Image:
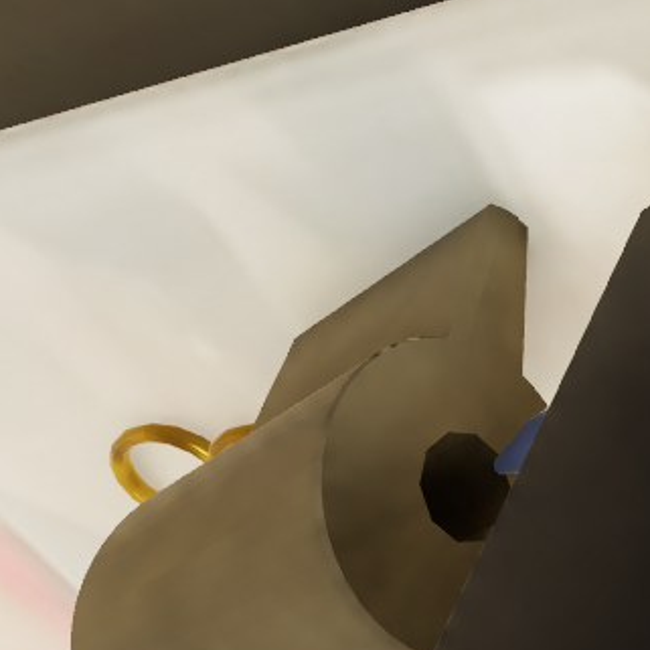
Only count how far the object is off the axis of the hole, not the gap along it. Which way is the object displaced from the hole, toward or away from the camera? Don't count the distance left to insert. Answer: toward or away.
away

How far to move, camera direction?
3.7 mm toward the camera.

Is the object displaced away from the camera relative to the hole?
Yes
